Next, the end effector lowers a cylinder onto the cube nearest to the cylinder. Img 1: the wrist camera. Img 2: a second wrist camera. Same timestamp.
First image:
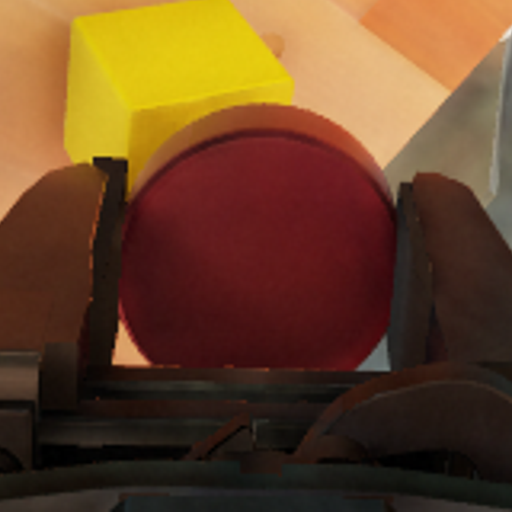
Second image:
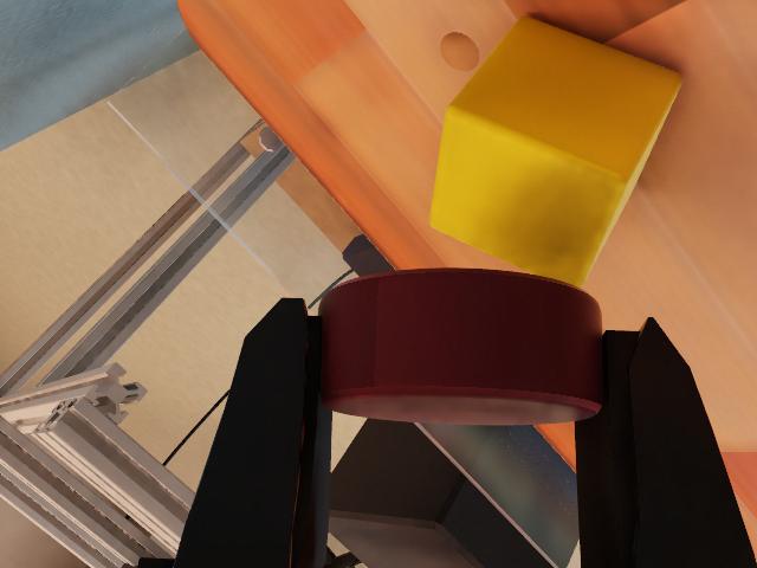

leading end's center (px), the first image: x=261, y=230
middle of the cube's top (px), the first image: x=208, y=165
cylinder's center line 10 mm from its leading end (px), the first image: x=261, y=255
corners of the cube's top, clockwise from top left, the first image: x=131, y=112, x=298, y=80, x=275, y=211, x=118, y=251
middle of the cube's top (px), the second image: x=513, y=208
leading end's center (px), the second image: x=457, y=303
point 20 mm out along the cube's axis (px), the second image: x=458, y=292
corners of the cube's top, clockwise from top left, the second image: x=444, y=106, x=626, y=183, x=575, y=297, x=426, y=227
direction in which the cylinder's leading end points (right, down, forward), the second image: [0.04, -0.96, 0.26]
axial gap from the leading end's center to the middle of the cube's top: 20.0 mm
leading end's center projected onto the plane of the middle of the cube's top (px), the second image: x=511, y=218
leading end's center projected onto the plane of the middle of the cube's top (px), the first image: x=209, y=153
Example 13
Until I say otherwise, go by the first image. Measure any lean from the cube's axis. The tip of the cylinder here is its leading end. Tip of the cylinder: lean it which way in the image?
Left
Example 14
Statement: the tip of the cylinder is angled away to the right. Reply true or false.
true
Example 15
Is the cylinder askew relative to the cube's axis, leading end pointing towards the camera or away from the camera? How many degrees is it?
33° away
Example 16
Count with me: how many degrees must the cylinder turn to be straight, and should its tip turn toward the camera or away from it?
33 degrees, toward the camera.
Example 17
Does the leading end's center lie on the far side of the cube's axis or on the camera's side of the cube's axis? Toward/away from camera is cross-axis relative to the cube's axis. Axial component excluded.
camera's side
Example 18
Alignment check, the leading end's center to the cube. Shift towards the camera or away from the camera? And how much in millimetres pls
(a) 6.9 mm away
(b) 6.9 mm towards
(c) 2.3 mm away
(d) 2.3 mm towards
c
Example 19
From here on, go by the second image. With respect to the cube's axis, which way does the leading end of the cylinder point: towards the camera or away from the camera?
towards
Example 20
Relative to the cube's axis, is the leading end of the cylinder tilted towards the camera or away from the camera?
towards
